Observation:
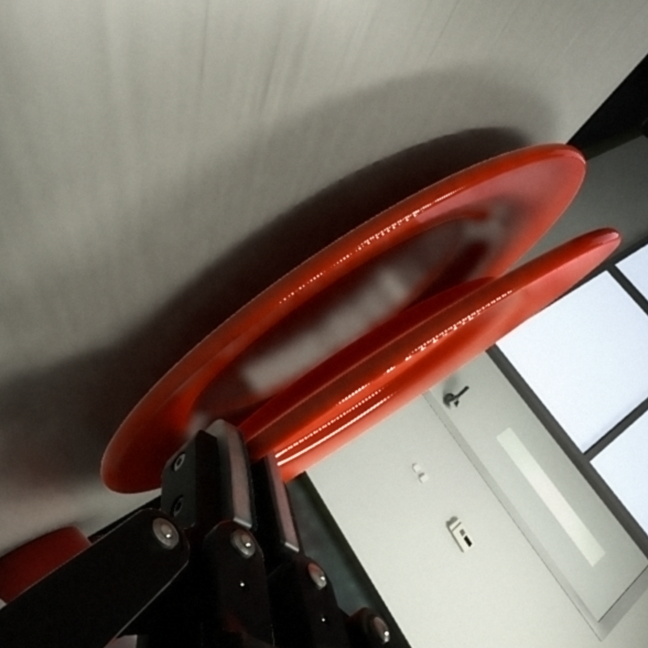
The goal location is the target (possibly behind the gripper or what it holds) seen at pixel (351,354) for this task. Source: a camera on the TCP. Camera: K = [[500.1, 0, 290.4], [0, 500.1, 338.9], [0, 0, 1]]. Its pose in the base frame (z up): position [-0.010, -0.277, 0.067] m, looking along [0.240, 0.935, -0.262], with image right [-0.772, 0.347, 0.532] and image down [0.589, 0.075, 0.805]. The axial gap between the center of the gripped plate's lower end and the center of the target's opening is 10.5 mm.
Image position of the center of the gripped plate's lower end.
[347, 381]
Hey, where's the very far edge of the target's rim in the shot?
[364, 379]
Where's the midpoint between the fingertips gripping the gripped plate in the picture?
[223, 456]
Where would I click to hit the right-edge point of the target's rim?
[557, 214]
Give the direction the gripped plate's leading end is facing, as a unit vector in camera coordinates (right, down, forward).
[-0.53, -0.81, 0.26]
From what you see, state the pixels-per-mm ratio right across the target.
1.9
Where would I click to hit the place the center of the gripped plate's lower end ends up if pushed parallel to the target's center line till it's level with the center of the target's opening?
[336, 364]
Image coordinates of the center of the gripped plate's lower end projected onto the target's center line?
[362, 371]
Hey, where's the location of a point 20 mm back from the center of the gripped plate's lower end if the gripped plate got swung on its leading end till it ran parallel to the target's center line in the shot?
[369, 414]
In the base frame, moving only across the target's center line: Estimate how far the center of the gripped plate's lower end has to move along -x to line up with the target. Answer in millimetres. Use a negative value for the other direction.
9.4
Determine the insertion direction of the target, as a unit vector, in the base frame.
[0.00, 0.00, -1.00]
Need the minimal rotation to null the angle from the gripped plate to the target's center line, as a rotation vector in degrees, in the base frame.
[0, 0, 0]
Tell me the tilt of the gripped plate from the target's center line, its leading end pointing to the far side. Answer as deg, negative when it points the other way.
0
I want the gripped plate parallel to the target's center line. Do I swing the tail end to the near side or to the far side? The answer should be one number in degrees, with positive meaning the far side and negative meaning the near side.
0
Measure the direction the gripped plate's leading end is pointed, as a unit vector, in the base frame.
[0.00, 0.00, -1.00]
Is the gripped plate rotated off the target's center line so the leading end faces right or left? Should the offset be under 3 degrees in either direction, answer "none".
none
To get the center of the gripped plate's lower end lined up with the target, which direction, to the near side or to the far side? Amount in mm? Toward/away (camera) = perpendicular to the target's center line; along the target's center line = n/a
Unclear from this view: probably between 3.0 mm to the near side and 12.0 mm to the far side. I'd look again from closer, or from another side.
